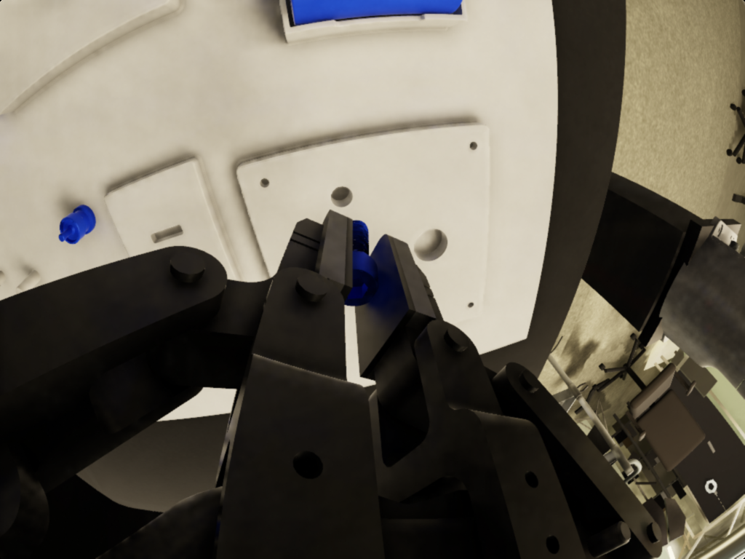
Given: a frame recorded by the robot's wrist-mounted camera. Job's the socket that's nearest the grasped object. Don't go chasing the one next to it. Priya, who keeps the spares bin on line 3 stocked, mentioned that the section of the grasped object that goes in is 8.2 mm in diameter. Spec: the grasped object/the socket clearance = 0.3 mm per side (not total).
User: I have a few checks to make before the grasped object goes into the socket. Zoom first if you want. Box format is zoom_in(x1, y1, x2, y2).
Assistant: zoom_in(260, 150, 430, 320)
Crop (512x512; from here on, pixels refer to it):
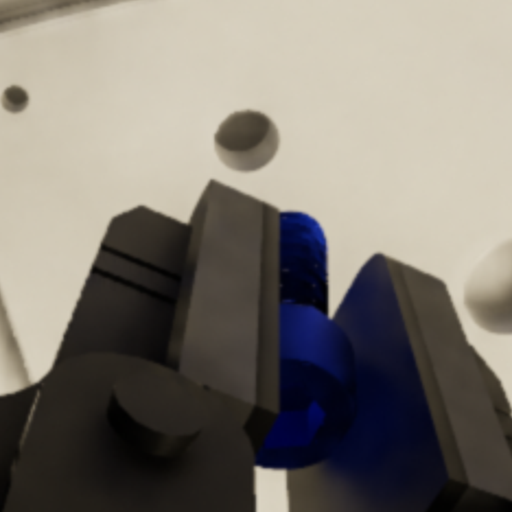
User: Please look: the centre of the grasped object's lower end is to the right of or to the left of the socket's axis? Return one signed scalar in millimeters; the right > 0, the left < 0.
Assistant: 0.4
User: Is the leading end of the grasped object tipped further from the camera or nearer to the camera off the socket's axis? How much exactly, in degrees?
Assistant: Nearer, 3°
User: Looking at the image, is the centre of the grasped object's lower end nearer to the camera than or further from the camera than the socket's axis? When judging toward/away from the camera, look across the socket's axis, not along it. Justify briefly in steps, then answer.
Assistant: Leading end at (289, 243), socket at (246, 141)
Gap along the axis ≈ 33.7 mm
Pushed straight in, it lands at (251, 146)
Its miss has a component of 6.2 px further from the camera
Scale that way ≈ 6.73 px/mm
Offset = 6.2 / 6.73 = 0.9 mm
So: Further
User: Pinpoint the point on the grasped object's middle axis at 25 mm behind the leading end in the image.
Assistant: (282, 391)
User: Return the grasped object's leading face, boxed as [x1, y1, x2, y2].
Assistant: [251, 210, 327, 275]
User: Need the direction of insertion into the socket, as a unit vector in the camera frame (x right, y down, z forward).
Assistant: [-0.20, -0.54, 0.82]
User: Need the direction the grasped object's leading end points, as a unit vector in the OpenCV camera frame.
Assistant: [-0.02, -0.63, 0.77]
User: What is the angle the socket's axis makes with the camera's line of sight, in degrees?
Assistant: 19°
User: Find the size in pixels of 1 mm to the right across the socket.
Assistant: 7.2
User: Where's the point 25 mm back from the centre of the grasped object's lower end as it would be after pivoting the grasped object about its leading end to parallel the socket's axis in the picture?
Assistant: (335, 363)
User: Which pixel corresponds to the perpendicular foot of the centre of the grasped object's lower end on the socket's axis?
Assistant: (283, 238)
